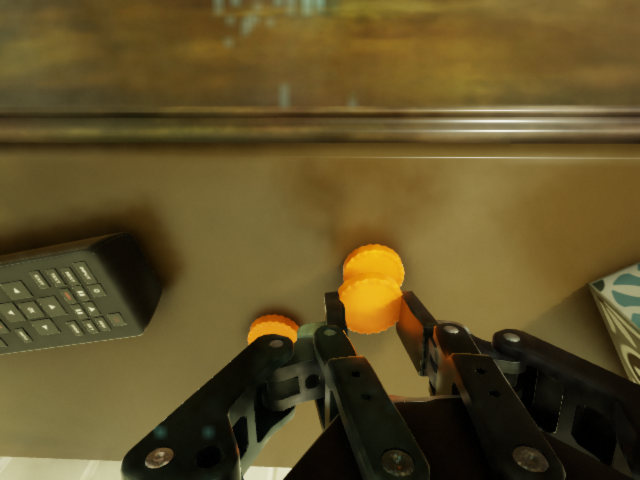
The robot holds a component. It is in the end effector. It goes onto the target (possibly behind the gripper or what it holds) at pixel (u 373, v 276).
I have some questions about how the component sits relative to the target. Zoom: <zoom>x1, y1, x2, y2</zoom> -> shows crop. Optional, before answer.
<zoom>280, 240, 430, 390</zoom>
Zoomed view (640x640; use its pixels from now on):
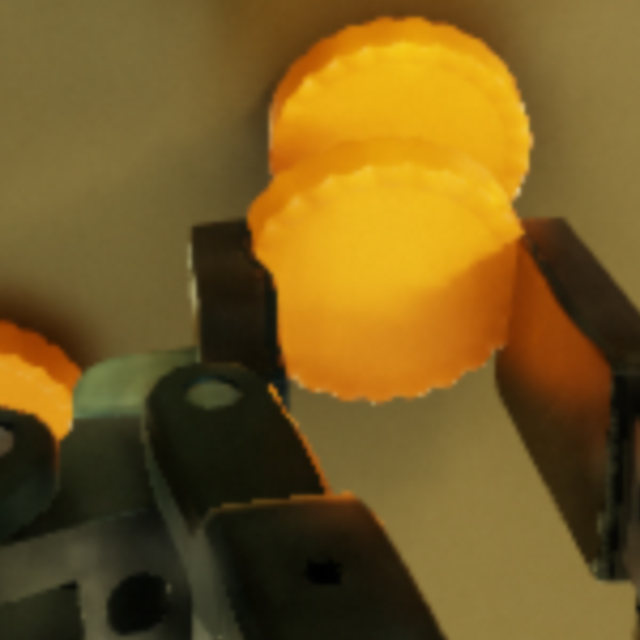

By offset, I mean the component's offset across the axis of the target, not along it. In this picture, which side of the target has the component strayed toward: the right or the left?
It has strayed toward the left.

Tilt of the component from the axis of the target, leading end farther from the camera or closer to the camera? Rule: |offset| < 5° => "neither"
neither

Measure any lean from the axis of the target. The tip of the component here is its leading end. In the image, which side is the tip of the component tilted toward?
Left

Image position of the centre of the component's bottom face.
(376,253)

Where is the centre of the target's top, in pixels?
(399,156)

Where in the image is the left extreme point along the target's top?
(269,172)

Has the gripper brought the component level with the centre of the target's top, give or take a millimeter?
no

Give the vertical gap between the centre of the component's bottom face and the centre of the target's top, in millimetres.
17.9 mm

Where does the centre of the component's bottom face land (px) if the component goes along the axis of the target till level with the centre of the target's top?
(364,161)
